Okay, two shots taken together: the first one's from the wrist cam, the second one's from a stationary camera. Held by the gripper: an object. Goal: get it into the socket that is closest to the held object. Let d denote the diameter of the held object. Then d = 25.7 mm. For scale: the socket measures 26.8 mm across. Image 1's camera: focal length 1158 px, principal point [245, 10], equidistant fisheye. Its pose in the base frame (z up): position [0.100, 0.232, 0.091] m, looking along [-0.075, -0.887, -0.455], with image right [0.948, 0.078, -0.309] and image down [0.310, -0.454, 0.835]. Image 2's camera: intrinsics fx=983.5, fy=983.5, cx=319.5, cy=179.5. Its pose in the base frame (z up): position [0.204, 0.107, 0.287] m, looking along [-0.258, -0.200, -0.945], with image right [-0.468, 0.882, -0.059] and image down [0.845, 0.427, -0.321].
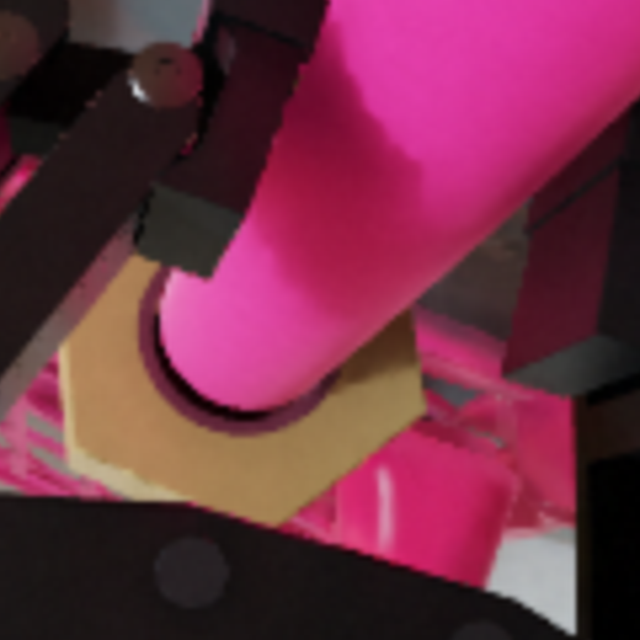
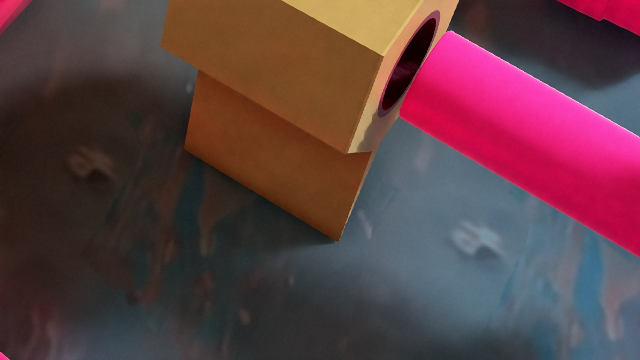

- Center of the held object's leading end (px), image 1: [249, 321]
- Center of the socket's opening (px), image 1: [243, 331]
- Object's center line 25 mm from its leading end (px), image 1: [285, 273]
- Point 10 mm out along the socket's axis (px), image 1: [254, 319]
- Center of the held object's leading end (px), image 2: [424, 73]
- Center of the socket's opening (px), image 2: [409, 64]
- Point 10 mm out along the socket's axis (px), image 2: [442, 83]
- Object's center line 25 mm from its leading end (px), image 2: [508, 122]
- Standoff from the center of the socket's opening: 4 mm
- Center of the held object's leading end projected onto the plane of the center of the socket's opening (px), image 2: [409, 65]
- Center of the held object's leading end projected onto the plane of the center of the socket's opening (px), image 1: [244, 327]
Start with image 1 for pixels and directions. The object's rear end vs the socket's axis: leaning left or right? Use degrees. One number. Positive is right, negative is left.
0.8
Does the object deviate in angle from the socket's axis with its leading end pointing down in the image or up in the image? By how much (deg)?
3.9 degrees down
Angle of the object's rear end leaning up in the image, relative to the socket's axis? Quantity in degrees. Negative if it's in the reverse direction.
3.9
